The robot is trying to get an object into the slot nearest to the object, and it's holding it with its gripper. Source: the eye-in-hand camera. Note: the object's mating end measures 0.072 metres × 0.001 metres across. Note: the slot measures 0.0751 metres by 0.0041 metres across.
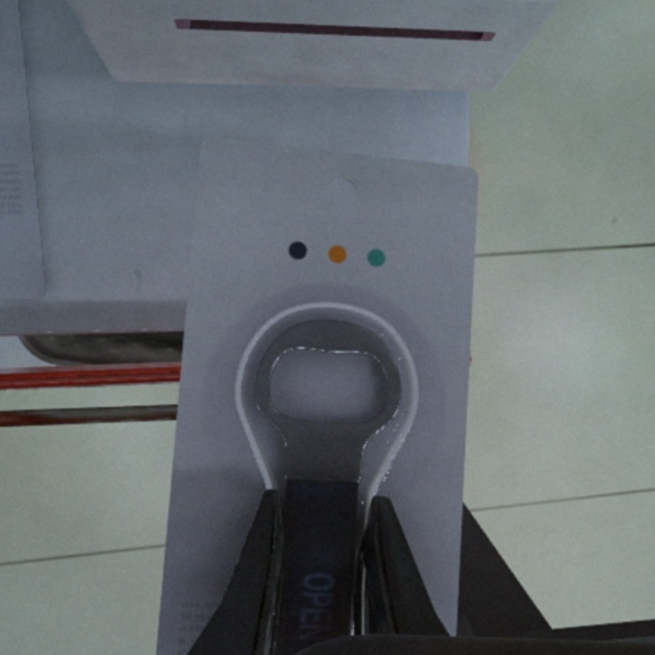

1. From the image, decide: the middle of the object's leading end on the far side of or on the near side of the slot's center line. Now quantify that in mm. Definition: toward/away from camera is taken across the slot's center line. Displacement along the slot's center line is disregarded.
2 mm to the far side
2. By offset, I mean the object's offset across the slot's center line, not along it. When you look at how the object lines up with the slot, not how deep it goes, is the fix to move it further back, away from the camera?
No
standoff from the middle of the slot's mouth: 31 mm
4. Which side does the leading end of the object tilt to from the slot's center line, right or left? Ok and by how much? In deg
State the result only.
6° right
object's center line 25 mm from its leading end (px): (337, 247)
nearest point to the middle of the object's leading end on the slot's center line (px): (344, 149)
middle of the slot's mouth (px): (340, 30)
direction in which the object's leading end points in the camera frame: [0.06, -0.99, 0.09]
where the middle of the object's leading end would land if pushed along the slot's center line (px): (340, 35)
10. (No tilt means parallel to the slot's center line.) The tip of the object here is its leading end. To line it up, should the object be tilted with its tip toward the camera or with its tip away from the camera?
Tilt it 4° with its tip toward the camera.
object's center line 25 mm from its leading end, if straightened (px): (347, 249)
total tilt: 7°
